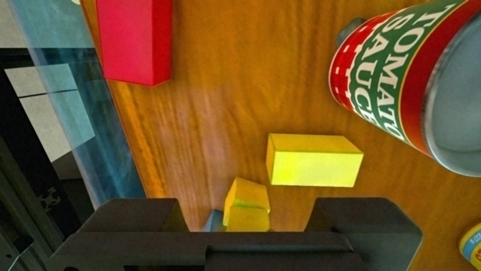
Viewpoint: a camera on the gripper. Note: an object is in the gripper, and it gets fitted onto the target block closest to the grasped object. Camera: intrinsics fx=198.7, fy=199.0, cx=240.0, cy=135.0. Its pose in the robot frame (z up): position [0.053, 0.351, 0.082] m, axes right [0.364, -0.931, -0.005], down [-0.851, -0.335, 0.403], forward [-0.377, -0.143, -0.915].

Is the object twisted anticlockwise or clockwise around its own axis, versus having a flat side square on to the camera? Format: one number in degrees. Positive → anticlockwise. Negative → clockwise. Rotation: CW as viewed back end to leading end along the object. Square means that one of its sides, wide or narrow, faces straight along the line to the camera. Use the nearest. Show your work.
Across its leading end, its midline runs from (228, 219) to (264, 223)
Square to the camera, that would run from (228, 221) to (264, 221)
So it's rolled about 8° clockwise
So: -8

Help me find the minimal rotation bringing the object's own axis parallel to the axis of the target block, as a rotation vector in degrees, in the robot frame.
[0, 1, 0]

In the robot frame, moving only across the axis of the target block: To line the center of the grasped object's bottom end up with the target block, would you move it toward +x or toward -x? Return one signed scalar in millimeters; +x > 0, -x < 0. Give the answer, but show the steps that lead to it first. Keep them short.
Move to the right ≈ -0.2 mm, along [0.39, -0.92, 0.00]
Move further from the camera ≈ -2.6 mm, along [-0.92, -0.39, 0.00]
x: -0.2 × 0.39 + -2.6 × -0.92 = 2.3 mm
So: 2.3

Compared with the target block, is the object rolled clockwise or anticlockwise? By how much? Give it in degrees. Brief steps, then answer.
Across its leading end, its midline runs from (228, 219) to (264, 223)
Matched to the target block, that would run from (229, 216) to (263, 226)
So it's rolled about 15° anticlockwise
So: 15° anticlockwise

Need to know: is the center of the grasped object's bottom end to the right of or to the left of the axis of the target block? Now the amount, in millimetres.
0.2 mm right

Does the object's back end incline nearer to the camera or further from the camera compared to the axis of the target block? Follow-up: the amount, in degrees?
1° further

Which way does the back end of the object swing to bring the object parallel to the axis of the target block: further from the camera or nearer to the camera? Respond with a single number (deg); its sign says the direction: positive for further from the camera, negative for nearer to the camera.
-1

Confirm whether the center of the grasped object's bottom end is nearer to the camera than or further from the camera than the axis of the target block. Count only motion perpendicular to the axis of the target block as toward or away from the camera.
further

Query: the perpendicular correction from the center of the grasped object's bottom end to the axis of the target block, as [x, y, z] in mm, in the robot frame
[2.3, 1.2, 0.0]

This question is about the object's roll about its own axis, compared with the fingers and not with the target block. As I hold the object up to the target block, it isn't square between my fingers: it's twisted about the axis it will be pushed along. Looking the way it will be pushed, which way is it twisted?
Clockwise
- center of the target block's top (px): (246, 217)
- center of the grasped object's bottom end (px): (246, 221)
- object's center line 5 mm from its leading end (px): (246, 226)
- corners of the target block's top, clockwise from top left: (235, 198), (271, 209), (256, 235), (222, 225)
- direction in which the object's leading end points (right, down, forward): [0.02, -0.42, 0.91]
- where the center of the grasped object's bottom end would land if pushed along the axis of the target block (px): (246, 220)
